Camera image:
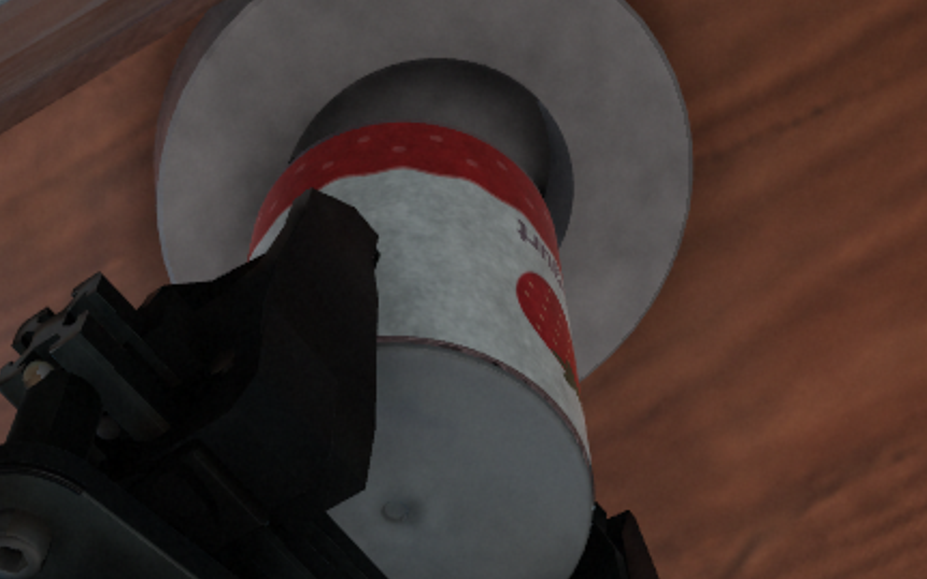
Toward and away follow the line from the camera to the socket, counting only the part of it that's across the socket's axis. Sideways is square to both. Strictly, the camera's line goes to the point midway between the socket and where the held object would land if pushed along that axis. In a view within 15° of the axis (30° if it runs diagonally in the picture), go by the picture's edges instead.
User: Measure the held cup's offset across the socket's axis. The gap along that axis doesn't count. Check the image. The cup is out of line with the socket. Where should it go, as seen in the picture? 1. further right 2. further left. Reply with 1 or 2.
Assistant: 1

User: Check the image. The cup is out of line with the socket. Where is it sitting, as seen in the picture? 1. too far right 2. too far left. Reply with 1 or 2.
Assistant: 2

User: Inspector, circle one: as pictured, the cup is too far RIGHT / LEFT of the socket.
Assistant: Left

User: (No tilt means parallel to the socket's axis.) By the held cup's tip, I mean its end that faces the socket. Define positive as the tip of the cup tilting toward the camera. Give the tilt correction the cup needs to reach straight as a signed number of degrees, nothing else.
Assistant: -2

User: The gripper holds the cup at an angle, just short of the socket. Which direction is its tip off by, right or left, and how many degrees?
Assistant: Right, 12 degrees
